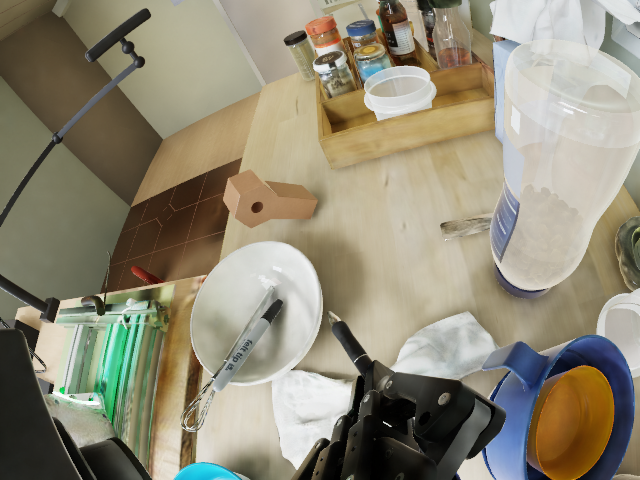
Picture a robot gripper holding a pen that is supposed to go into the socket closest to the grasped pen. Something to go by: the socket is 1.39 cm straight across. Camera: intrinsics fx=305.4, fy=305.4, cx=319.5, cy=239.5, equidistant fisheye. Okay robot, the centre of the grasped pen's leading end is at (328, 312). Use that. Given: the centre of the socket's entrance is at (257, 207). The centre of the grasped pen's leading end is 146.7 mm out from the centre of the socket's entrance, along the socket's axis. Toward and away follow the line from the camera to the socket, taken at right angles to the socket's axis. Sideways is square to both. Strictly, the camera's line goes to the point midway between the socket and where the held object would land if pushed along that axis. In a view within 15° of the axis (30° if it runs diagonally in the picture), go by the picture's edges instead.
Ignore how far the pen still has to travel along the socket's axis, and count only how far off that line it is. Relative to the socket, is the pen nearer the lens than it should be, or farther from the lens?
Farther
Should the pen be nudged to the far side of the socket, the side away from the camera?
No
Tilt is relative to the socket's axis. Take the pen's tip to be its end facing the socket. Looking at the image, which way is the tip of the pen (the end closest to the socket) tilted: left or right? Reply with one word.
right
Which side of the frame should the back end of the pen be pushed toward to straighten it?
Right
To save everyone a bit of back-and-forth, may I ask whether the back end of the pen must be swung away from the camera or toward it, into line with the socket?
Away
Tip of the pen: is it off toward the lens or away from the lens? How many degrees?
Away from the lens, 5°
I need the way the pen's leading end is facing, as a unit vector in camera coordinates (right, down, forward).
[-0.45, -0.56, 0.70]
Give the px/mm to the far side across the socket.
0.7
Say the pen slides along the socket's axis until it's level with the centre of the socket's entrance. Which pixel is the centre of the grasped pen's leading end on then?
(253, 212)
